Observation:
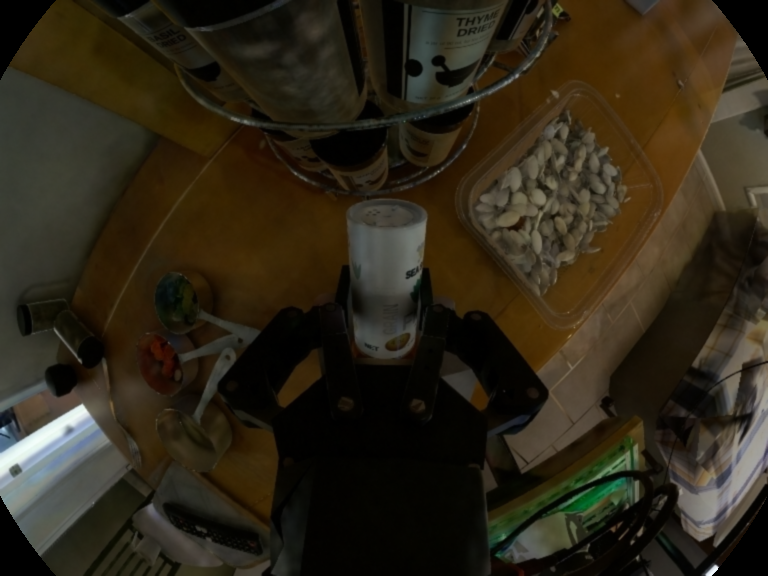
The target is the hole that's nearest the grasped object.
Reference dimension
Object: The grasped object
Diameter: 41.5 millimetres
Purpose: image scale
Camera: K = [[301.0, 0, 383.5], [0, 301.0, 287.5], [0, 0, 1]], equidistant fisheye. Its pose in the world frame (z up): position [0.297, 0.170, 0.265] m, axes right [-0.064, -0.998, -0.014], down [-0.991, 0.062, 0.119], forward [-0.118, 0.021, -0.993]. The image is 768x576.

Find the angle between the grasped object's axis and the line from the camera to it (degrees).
44
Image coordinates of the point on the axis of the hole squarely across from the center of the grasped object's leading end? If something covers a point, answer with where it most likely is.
[385, 343]
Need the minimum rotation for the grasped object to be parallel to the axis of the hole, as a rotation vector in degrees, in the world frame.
[0, 4, 0]
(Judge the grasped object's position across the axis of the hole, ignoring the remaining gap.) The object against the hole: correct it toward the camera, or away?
toward the camera
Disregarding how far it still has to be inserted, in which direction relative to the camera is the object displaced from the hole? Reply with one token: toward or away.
away
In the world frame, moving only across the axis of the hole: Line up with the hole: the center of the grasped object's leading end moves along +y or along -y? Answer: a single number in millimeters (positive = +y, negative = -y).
-0.4
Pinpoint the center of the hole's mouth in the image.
[385, 345]
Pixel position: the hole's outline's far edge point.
[385, 324]
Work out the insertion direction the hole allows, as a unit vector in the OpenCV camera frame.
[-0.01, 0.85, 0.53]
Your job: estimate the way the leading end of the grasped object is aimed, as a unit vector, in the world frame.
[-0.87, 0.07, -0.49]
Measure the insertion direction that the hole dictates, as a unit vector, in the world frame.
[-0.90, 0.07, -0.43]
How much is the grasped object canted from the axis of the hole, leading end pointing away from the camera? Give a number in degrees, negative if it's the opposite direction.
4
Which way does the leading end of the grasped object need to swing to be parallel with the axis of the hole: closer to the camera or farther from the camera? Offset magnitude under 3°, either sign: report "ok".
Closer
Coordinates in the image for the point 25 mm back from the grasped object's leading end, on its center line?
[385, 310]
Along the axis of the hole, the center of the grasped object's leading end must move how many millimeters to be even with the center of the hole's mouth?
1.6 mm
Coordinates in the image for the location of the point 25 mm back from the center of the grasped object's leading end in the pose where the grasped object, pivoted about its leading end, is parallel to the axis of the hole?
[385, 309]
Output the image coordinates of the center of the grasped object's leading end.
[384, 338]
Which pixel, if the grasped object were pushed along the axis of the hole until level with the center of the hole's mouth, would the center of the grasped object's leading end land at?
[384, 340]
